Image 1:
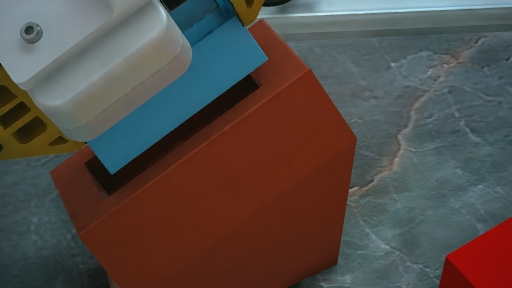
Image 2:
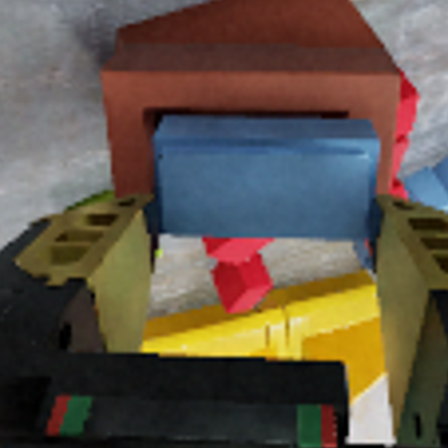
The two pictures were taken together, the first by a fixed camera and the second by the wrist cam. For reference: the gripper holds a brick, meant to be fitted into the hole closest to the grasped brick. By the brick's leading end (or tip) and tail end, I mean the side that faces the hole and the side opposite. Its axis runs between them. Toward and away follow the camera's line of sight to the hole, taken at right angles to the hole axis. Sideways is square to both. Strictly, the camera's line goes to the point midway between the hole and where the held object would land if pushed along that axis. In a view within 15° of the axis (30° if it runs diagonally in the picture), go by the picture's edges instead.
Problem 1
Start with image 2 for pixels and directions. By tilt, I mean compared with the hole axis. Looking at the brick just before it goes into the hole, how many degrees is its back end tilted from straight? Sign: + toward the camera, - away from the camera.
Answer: +4°

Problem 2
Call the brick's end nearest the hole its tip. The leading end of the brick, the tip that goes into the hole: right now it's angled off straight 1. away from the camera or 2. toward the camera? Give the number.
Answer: 1

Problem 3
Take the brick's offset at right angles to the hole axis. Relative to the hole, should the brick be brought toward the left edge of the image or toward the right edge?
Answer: It should be brought toward the left edge.

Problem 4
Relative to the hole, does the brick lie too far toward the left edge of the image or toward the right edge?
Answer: It lies too far toward the right edge.
